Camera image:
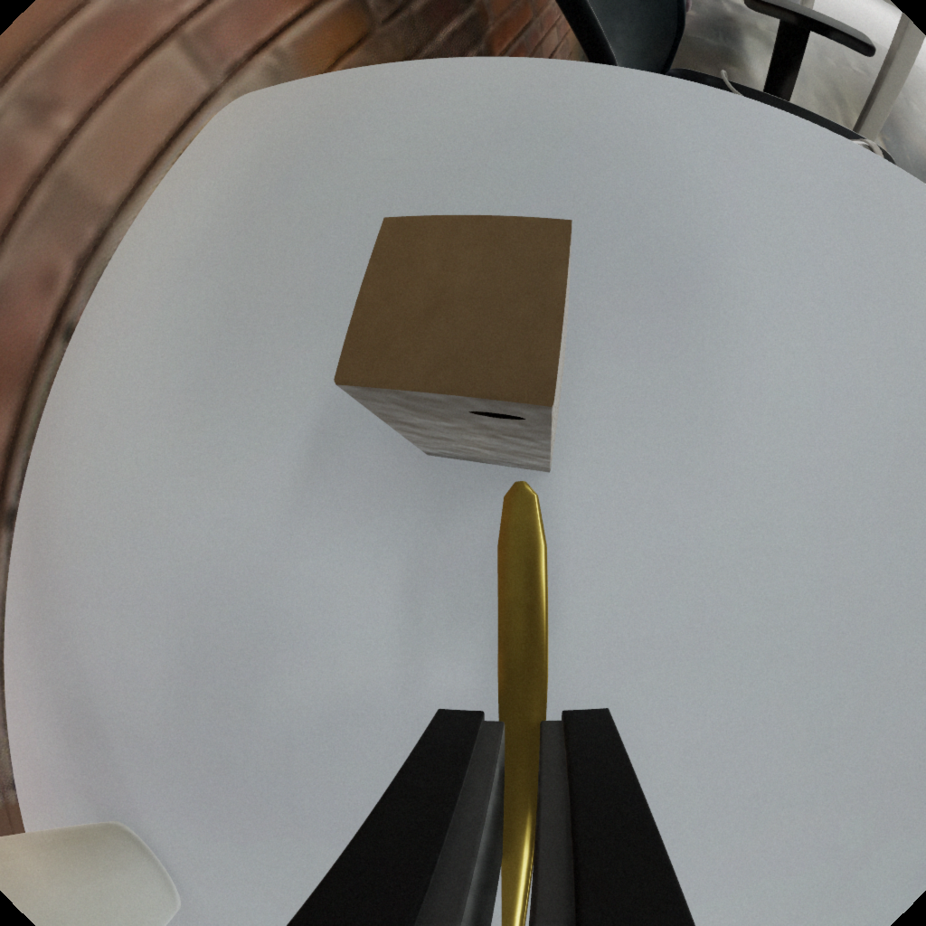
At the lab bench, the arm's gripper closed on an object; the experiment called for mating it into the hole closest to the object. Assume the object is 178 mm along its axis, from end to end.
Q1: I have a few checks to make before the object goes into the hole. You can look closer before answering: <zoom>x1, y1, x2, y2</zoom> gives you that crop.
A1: <zoom>370, 330, 710, 670</zoom>
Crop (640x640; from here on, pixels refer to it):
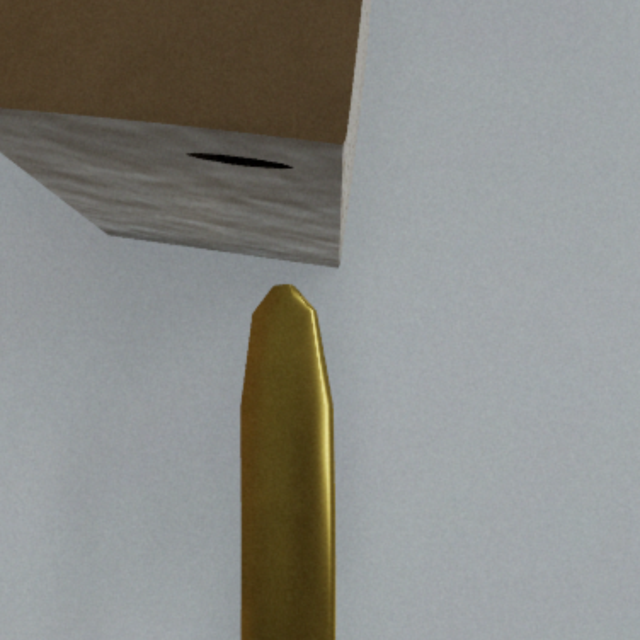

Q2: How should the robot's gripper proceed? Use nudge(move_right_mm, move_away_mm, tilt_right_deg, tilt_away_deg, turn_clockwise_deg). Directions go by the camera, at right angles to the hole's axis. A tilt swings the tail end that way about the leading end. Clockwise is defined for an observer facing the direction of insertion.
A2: nudge(-4.5, -5.7, -11, 2, 0)

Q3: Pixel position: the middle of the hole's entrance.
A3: (239, 161)

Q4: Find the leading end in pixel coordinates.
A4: (283, 285)

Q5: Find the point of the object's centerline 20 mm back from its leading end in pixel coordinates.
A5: (288, 555)

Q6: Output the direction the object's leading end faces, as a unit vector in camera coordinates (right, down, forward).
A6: [-0.01, -0.98, 0.21]

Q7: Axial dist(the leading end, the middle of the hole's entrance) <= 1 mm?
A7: No

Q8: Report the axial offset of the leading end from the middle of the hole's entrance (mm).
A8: 7.4 mm

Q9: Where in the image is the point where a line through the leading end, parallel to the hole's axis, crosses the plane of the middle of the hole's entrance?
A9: (298, 190)

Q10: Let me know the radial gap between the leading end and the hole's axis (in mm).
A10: 7.3 mm
